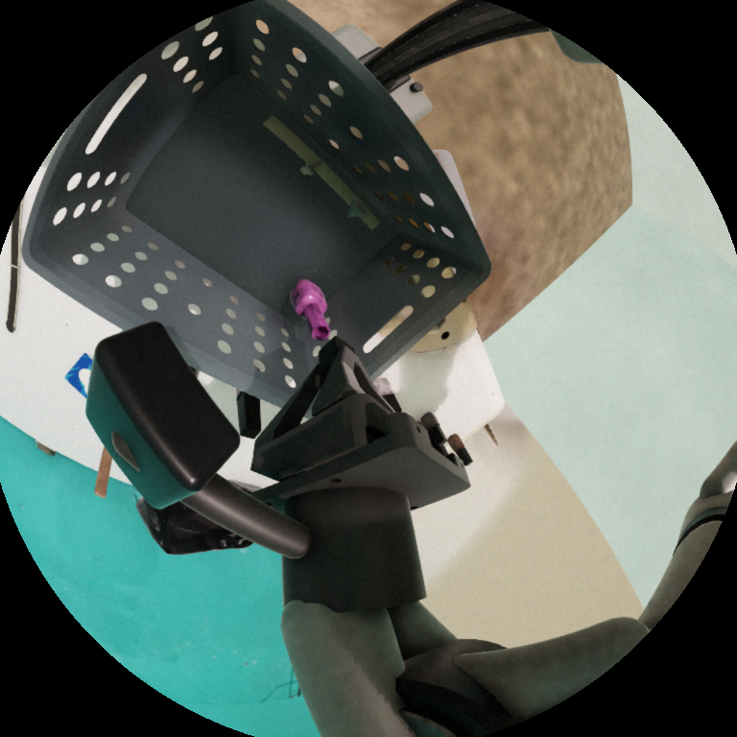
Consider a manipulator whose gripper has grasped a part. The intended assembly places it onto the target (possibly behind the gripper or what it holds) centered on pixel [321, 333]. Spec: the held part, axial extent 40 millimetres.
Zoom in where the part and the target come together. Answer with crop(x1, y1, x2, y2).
crop(280, 290, 380, 390)
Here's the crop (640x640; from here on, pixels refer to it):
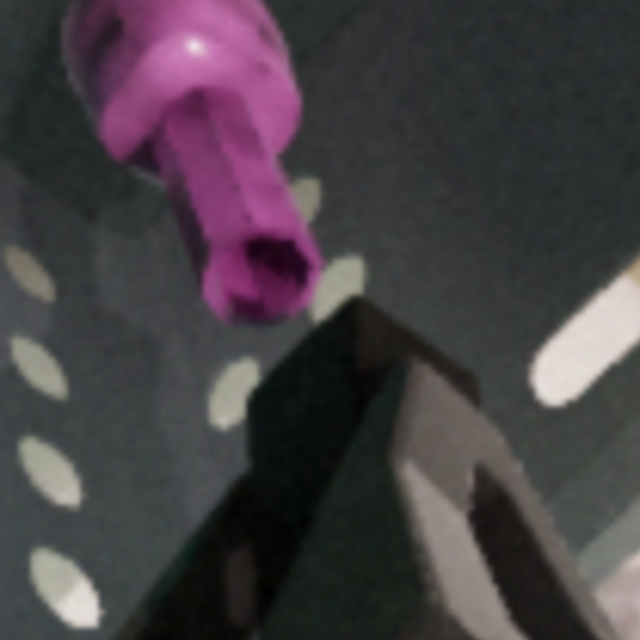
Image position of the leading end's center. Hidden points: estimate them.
(363, 392)
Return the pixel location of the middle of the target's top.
(262, 277)
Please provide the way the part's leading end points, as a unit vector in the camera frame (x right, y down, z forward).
[-0.11, -0.66, 0.75]
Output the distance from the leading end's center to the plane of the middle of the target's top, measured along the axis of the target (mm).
20.2
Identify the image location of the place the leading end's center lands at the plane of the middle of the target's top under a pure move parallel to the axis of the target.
(319, 294)
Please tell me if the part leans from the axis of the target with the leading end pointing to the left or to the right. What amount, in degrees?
13 degrees right
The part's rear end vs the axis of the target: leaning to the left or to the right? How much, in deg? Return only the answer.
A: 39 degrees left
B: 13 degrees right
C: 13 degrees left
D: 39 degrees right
C
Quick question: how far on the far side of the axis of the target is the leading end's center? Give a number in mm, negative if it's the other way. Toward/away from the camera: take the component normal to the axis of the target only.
+5.7
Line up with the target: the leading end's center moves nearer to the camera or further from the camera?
nearer
